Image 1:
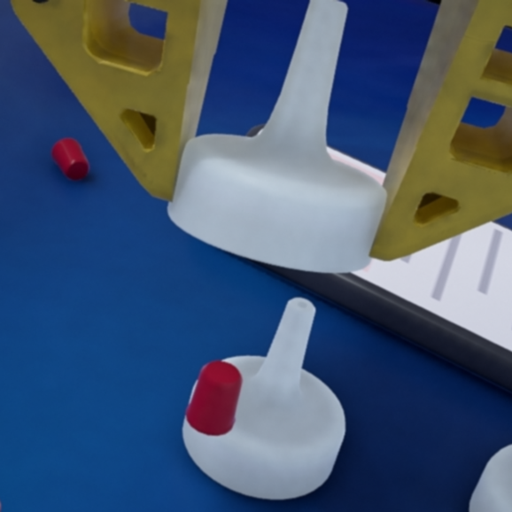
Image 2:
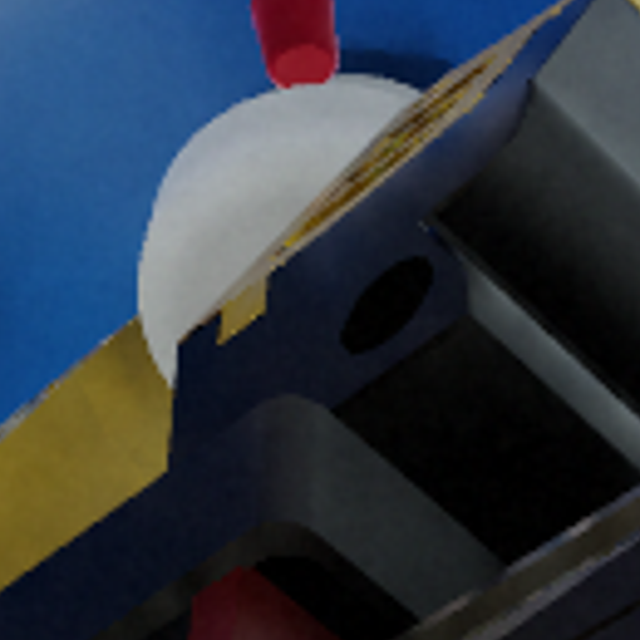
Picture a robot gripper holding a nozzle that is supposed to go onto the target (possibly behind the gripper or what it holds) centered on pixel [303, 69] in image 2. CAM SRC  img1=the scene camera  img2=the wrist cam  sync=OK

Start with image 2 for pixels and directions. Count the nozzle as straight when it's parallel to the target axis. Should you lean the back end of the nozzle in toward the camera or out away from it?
away
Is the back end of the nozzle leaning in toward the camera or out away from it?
toward
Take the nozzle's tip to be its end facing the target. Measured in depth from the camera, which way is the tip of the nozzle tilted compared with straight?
Away from the camera
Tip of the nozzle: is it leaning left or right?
Right.
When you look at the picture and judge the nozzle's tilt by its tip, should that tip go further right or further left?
The tip should go further left.
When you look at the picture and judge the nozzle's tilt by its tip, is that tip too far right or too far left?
The tip is too far right.
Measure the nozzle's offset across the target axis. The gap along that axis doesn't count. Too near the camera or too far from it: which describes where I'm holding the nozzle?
Too near the camera.
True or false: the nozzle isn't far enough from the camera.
True
